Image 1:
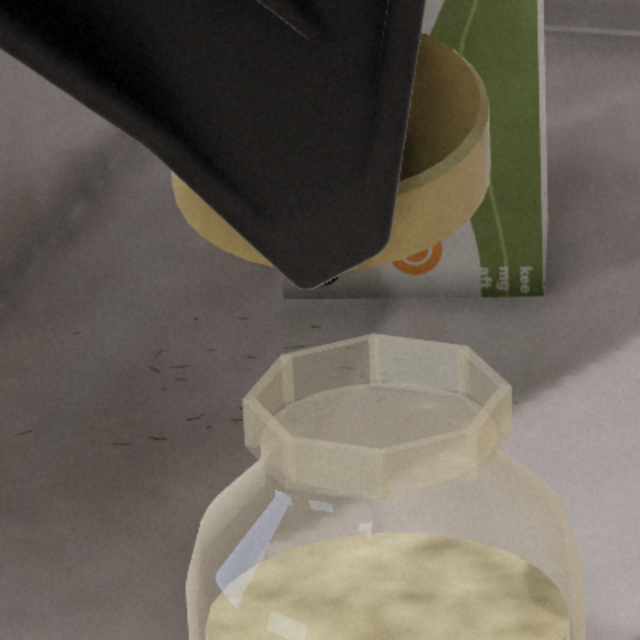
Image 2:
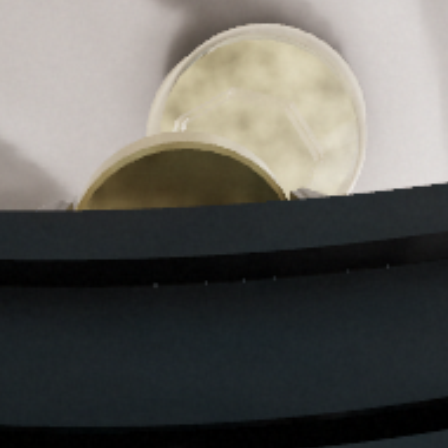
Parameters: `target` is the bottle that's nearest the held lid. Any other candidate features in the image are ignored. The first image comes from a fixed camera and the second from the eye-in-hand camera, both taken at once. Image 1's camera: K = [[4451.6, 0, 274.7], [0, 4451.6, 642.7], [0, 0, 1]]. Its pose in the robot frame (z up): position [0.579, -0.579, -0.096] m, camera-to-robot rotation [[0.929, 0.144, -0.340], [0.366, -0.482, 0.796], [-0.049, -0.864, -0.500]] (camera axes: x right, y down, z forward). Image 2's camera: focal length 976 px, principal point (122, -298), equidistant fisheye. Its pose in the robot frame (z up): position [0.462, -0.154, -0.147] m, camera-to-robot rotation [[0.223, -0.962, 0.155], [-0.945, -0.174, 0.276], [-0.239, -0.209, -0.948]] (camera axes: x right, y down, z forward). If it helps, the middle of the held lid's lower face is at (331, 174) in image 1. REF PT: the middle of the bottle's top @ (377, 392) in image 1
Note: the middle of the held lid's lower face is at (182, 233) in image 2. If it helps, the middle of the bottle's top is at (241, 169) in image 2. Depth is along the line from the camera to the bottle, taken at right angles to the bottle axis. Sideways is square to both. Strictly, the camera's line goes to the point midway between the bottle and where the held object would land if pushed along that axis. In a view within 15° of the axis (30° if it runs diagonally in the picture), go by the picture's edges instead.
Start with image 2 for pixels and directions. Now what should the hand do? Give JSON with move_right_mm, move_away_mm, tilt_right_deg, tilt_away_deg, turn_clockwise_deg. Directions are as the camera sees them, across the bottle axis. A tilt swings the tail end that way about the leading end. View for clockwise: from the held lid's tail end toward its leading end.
{"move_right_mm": 3.8, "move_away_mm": -7.7, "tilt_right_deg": -10, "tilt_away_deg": 7, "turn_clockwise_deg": 0}

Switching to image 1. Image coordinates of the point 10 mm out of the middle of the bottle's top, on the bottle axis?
(374, 316)

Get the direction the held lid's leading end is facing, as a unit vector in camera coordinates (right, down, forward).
[0.05, 0.74, 0.67]

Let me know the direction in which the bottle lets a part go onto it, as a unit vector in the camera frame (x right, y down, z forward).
[0.05, 0.86, 0.50]

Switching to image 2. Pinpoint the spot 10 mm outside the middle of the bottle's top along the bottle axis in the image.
(234, 183)

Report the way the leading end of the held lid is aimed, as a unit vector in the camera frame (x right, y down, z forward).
[0.03, 0.24, 0.97]

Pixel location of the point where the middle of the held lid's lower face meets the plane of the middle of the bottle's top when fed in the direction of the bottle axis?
(205, 193)

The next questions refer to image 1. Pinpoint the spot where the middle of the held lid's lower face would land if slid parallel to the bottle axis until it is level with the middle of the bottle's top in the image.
(340, 365)
